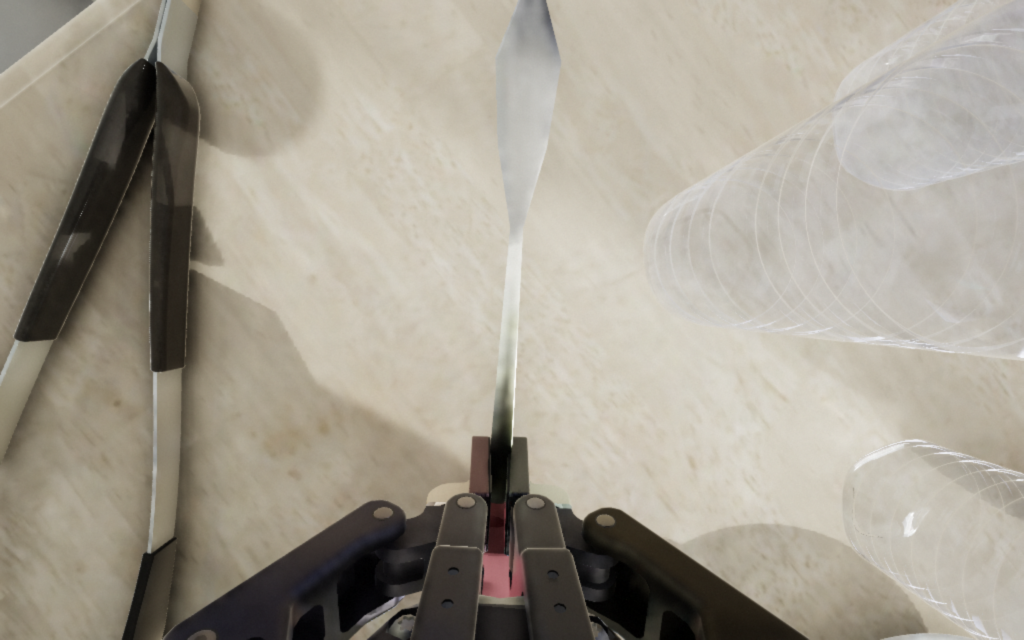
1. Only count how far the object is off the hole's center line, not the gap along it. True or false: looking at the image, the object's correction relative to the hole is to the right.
False

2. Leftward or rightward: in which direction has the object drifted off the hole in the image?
Rightward

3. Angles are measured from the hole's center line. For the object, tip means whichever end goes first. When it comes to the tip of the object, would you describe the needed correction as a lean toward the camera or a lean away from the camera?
Away

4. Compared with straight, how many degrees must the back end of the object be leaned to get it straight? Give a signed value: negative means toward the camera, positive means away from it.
-6°

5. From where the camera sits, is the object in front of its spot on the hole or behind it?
in front
